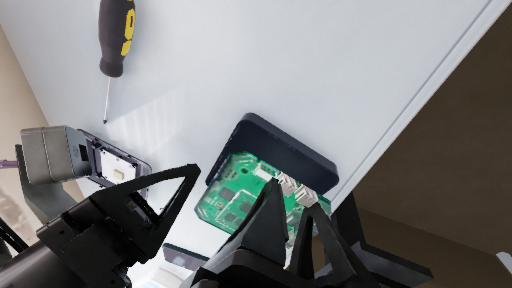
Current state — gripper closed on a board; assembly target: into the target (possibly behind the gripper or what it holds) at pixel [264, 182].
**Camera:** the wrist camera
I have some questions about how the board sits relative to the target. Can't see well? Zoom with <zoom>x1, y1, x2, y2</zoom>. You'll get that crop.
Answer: <zoom>150, 18, 420, 288</zoom>
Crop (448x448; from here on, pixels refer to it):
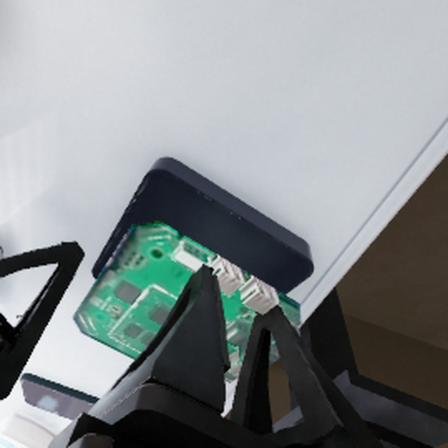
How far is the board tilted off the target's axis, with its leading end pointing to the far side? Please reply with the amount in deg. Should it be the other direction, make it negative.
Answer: 3.4
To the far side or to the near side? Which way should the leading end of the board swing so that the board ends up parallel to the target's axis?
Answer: Near side
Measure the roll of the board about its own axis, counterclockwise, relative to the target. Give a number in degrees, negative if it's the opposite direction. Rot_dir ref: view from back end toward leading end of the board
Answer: -1.2
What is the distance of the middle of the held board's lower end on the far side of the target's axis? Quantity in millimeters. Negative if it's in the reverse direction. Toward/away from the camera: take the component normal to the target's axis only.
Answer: 7
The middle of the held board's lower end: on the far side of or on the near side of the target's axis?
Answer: Far side
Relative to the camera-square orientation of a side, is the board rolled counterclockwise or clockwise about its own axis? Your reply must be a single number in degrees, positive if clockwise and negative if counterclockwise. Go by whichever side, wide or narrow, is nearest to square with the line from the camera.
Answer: 24.4
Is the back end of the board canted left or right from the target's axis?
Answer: Right
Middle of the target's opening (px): (189, 272)
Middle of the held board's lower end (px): (178, 318)
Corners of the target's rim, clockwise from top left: (154, 164), (319, 267), (213, 346), (89, 276)
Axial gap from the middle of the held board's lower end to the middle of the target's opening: 30 mm
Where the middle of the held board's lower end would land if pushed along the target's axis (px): (188, 280)
